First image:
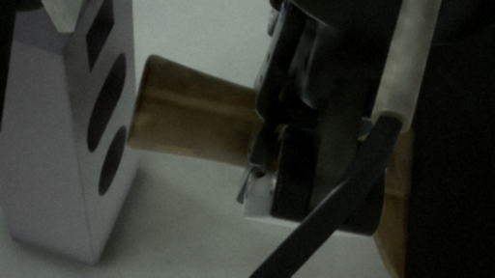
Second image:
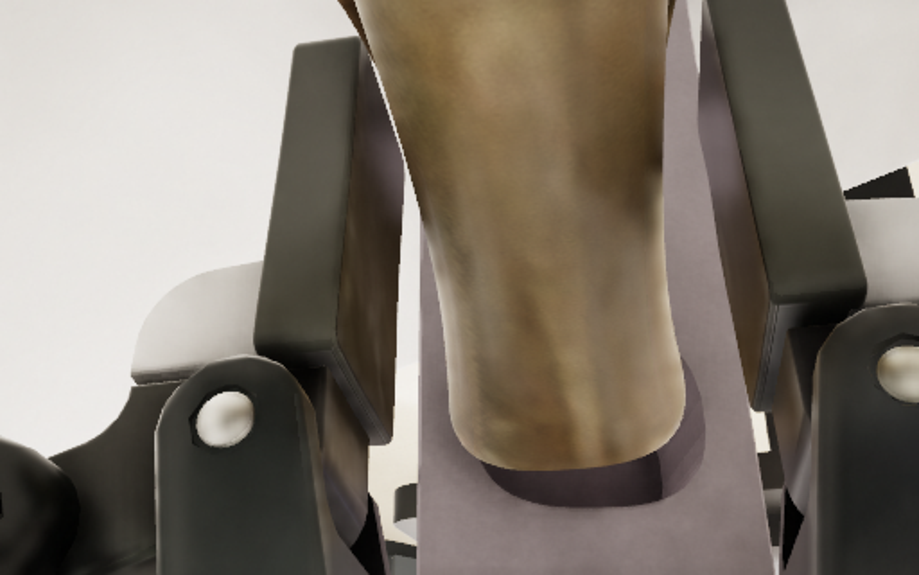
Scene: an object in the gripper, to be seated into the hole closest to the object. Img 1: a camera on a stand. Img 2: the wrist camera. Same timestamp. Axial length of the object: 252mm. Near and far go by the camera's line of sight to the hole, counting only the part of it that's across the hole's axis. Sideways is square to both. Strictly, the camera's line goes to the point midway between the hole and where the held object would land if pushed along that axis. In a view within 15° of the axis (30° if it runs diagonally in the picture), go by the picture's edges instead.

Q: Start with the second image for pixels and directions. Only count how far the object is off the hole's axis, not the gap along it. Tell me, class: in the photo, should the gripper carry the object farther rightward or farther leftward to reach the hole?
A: It should carry it farther rightward.

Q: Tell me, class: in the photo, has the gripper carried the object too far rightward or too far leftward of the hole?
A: It has carried it too far leftward.

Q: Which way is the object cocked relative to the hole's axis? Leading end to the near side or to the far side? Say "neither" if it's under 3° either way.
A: near side

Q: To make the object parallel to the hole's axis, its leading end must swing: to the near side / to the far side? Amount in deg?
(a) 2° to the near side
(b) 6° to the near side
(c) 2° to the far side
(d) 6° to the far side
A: d

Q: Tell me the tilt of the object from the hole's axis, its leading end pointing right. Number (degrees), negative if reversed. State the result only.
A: +12

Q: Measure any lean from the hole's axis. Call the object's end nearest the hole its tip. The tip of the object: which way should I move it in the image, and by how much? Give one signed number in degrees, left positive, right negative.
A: 12°
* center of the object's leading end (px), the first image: [136, 100]
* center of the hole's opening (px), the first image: [107, 102]
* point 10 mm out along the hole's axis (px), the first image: [134, 111]
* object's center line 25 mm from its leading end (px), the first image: [206, 117]
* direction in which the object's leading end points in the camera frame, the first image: [-0.96, -0.24, -0.14]
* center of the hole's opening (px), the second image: [588, 414]
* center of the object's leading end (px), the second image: [565, 391]
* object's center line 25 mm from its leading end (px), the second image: [551, 290]
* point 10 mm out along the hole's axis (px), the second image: [597, 390]
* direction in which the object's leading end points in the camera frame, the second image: [0.15, 0.59, 0.79]
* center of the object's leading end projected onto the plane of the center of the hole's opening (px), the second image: [558, 412]
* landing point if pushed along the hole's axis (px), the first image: [112, 92]

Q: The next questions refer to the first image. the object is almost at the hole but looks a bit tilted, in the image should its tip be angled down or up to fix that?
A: its tip should be angled up.

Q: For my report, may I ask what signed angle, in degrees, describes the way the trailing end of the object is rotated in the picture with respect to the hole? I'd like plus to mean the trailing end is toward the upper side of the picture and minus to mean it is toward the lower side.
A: +4°

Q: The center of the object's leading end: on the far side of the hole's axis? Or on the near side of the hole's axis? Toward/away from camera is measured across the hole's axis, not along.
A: far side
